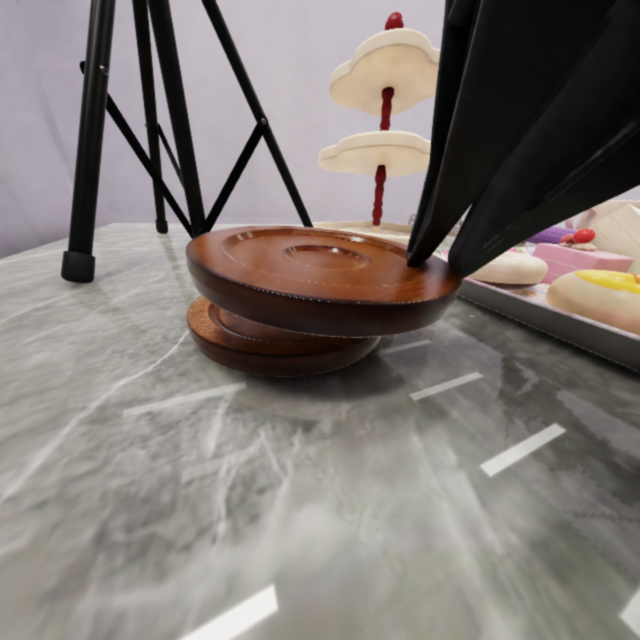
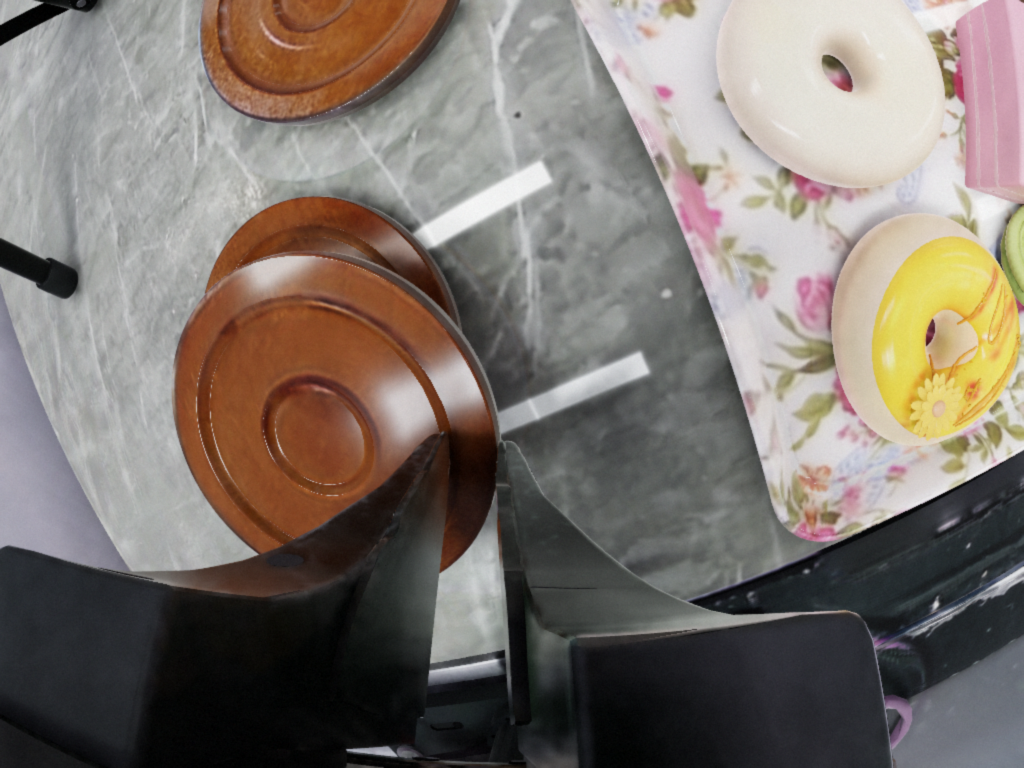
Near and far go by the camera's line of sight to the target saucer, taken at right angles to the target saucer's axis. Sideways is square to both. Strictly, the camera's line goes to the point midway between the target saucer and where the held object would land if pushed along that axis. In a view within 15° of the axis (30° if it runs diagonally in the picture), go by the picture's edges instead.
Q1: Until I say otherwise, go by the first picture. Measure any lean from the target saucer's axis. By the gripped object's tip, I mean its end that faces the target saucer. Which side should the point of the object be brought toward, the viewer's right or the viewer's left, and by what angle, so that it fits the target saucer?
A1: The viewer's right, 3.2°
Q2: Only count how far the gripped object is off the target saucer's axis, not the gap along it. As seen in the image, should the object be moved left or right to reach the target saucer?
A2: Left
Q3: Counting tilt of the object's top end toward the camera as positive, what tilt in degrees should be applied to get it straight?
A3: -2.7°
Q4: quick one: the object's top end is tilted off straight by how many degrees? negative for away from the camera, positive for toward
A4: +2.7°
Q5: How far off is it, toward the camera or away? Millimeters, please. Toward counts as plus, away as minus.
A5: +20.9 mm
